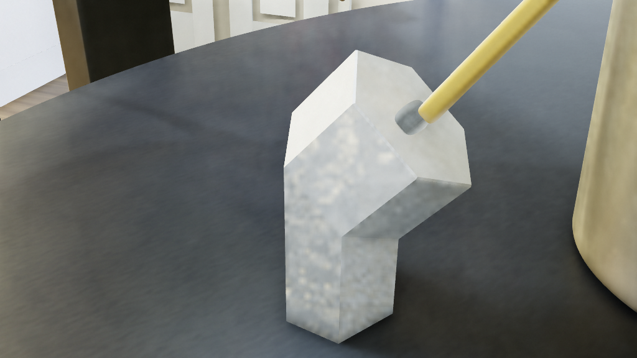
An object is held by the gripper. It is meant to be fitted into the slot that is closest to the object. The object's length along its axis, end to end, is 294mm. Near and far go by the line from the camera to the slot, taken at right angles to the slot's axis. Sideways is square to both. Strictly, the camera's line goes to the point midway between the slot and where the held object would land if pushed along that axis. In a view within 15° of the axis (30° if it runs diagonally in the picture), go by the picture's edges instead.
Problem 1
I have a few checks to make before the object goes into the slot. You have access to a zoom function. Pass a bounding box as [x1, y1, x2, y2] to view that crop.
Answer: [330, 0, 590, 260]
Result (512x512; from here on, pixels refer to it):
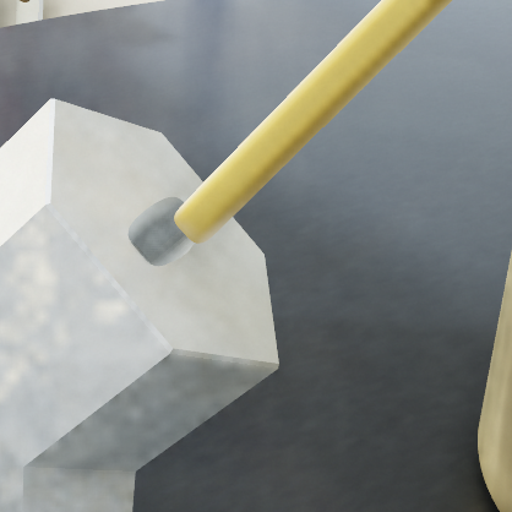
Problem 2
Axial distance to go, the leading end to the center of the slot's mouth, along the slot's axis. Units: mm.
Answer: 4.2 mm
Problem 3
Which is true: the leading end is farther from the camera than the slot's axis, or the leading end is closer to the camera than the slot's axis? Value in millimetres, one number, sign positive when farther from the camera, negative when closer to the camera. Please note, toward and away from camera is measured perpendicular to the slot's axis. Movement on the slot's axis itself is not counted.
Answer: 0.6
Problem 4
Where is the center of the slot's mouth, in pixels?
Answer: (166, 230)
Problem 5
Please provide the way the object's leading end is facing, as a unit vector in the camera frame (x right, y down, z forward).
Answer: [-0.58, 0.57, 0.58]
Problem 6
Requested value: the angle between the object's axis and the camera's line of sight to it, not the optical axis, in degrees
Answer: 65°
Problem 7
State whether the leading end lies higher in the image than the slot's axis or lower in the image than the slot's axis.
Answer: lower
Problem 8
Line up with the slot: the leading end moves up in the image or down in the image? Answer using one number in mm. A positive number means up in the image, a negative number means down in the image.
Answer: 1.7
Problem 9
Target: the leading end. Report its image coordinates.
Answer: (197, 221)
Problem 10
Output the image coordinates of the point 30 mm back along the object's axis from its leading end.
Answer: (354, 73)
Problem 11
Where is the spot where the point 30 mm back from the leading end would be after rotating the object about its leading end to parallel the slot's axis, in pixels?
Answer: (364, 80)
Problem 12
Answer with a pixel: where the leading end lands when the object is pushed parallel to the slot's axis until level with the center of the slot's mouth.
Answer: (175, 238)
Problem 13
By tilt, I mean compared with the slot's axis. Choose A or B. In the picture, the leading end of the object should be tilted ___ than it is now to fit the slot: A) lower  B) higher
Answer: B
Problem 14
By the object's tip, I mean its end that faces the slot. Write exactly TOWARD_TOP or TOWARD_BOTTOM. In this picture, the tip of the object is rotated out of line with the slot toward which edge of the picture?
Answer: TOWARD_BOTTOM
